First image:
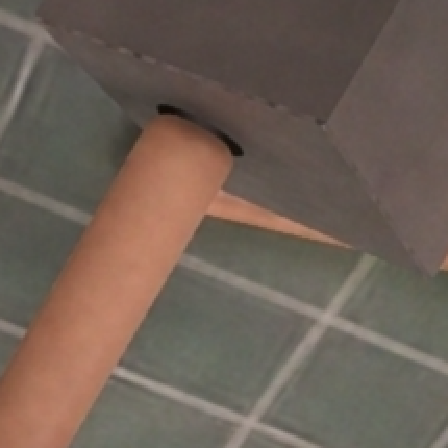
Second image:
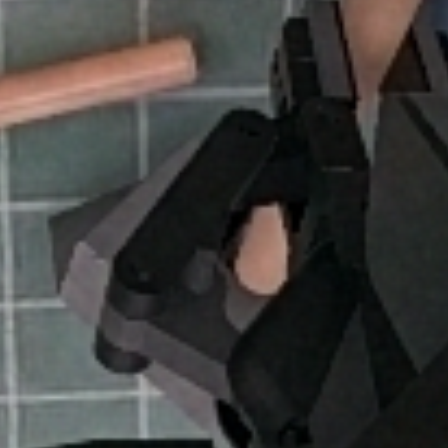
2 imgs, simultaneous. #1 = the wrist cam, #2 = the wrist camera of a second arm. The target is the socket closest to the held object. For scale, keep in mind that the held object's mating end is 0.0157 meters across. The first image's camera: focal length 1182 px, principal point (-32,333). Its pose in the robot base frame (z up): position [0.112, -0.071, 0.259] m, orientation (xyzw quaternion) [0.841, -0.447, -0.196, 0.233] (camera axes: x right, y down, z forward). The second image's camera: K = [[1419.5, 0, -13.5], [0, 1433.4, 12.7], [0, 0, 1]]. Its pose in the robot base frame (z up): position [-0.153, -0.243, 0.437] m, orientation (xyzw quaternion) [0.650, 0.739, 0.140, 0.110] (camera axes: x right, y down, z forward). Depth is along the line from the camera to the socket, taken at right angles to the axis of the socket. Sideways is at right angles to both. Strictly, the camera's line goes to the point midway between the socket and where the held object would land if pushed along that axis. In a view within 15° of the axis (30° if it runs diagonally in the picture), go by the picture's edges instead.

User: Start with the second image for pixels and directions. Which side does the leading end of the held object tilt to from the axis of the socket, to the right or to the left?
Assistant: Right
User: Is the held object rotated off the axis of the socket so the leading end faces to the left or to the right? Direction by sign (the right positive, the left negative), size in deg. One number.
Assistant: 4
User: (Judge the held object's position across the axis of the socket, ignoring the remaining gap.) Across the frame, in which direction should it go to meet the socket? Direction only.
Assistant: left
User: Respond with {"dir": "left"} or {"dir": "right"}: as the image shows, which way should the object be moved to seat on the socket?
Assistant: {"dir": "left"}
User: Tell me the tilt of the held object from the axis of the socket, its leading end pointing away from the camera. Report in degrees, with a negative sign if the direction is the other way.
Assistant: -3
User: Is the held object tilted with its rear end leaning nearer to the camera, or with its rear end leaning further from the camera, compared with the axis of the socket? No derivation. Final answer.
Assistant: Further
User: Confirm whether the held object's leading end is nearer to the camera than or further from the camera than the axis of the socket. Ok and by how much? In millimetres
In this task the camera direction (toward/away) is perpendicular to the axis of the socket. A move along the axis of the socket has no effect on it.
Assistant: Nearer, 4.8 mm
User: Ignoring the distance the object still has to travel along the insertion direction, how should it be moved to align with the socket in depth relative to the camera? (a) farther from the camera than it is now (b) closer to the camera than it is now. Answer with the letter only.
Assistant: a
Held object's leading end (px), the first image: (198,130)
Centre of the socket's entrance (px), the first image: (199,130)
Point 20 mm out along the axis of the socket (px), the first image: (139,232)
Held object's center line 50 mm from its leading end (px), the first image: (46,390)
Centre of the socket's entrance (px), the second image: (249,255)
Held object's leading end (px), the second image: (259,275)
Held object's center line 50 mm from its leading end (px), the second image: (304,174)
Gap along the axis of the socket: 1.5 mm
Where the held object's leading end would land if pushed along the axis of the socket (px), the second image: (258,277)
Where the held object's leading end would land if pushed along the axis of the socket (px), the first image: (203,122)
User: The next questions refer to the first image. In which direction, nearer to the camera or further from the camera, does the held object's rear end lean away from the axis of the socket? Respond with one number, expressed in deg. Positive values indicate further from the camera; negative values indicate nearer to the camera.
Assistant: 5
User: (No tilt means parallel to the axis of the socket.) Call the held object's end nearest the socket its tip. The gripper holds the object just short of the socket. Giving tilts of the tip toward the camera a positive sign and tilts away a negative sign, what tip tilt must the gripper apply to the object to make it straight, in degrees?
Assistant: -5°
